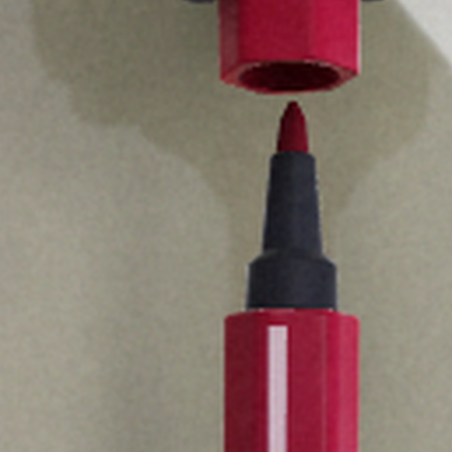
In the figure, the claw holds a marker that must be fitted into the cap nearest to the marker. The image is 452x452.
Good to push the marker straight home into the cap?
Yes. It's lined up and straight, so guide it straight in.
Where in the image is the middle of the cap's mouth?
[289, 77]
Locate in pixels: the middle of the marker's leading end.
[293, 100]
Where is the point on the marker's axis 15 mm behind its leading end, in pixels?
[292, 284]
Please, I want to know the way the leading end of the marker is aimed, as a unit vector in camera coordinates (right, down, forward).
[0.01, -1.00, 0.01]
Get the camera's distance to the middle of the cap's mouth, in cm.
10.9 cm
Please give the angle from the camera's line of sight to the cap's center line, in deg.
74
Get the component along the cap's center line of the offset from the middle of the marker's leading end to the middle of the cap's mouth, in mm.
2.0
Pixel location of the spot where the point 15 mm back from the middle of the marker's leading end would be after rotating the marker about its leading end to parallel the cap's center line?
[295, 284]
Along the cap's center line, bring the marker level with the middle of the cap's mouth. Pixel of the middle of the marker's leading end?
[292, 76]
